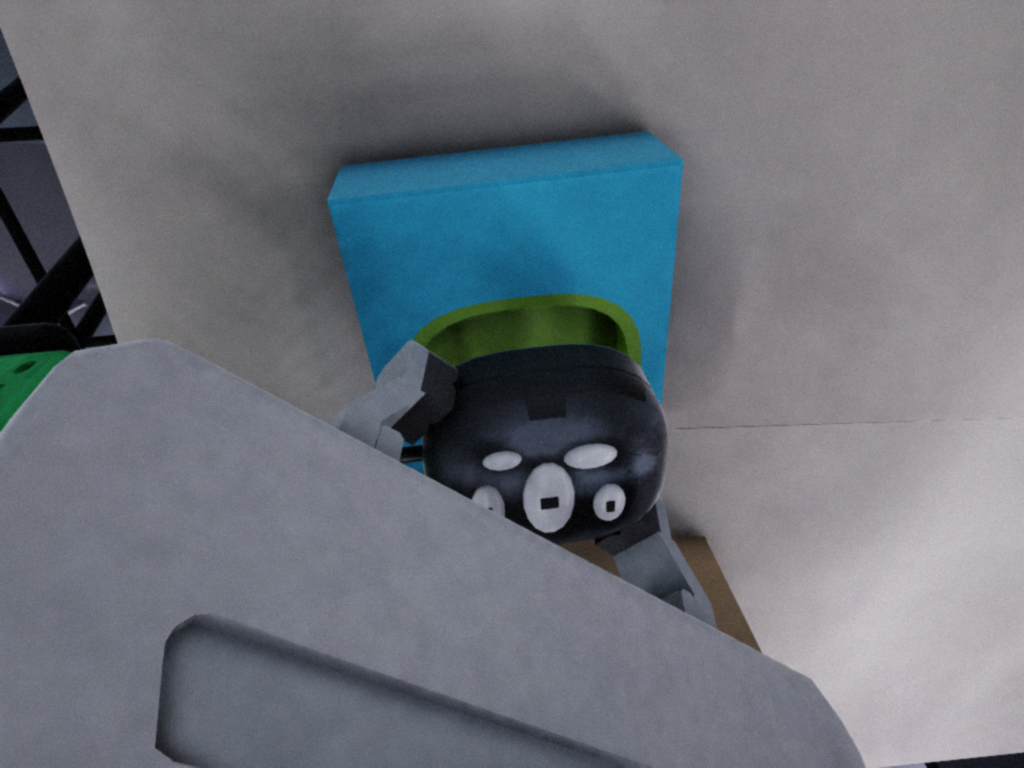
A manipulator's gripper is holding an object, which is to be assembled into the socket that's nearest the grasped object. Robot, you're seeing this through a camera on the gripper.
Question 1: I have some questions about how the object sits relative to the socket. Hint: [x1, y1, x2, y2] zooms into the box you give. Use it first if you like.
[370, 230, 720, 580]
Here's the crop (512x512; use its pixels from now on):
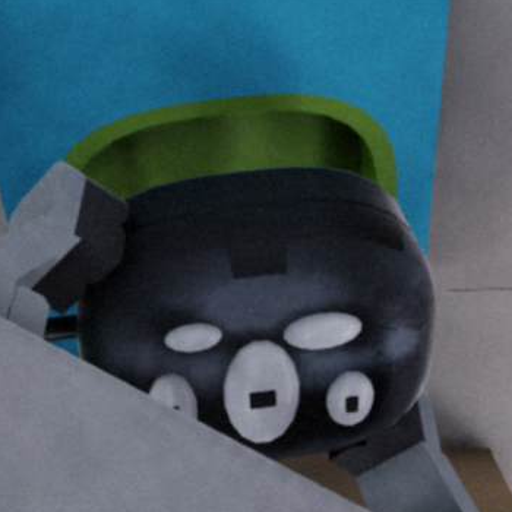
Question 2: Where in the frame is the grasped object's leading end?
[244, 281]
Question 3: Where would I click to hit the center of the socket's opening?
[227, 226]
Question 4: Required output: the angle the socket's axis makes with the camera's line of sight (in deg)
37°
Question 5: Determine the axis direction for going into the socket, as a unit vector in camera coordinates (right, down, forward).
[-0.12, -0.58, 0.81]
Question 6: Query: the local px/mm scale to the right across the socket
4.5
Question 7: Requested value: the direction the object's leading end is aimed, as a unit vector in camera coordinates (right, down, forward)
[-0.10, -0.55, 0.83]
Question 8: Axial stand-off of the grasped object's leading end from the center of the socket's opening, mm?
20.7 mm
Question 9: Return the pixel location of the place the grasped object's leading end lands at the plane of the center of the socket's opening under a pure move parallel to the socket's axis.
[230, 222]
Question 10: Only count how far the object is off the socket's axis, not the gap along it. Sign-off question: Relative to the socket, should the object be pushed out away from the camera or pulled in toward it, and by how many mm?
Out away from the camera, 0.9 mm
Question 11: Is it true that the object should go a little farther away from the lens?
Yes
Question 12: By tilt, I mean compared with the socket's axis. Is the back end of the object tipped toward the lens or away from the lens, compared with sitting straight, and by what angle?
Toward the lens, 3°
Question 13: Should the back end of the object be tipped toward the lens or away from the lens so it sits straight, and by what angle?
Away from the lens, 3°
